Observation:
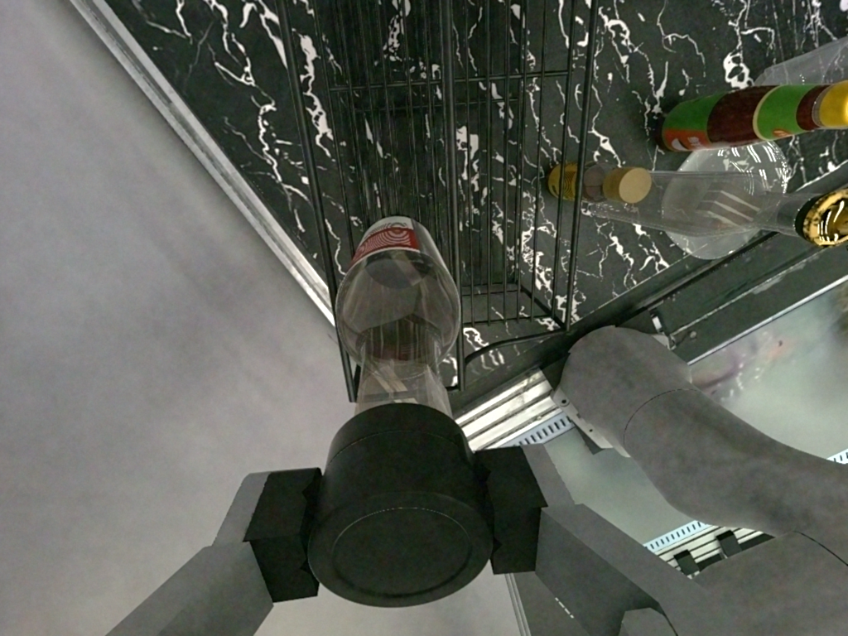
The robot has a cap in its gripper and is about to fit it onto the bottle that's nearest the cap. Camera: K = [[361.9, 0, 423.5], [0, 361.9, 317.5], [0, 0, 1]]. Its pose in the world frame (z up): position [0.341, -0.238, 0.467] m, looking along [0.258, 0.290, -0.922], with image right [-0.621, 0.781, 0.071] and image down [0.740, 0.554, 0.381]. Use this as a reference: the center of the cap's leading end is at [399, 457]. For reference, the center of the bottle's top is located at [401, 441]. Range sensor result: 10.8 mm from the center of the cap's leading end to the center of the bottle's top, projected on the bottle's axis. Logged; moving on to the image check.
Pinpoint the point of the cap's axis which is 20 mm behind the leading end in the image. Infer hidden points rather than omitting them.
[401, 540]

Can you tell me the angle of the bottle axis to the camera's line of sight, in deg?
41 degrees

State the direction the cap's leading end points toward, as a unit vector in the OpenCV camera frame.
[-0.08, -0.42, 0.90]

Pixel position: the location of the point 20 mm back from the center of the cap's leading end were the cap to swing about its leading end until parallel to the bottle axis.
[401, 536]

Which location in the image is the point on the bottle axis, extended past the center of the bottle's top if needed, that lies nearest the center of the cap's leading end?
[402, 472]

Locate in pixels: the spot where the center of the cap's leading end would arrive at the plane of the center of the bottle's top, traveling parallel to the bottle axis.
[399, 427]

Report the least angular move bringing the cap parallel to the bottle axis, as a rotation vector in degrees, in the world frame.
[2, -2, 0]

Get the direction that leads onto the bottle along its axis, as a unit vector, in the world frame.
[0.00, 0.00, -1.00]

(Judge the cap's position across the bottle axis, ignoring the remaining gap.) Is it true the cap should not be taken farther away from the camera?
No

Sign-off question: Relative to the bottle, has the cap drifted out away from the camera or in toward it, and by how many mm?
In toward the camera, 5 mm

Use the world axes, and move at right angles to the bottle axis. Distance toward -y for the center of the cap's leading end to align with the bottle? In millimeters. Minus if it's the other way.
-3

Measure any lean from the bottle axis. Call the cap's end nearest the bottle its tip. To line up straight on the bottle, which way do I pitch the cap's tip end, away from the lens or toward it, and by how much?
Away from the lens, 2°

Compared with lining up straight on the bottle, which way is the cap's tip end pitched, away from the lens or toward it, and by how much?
Toward the lens, 2°

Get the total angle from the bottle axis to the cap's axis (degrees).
3 degrees
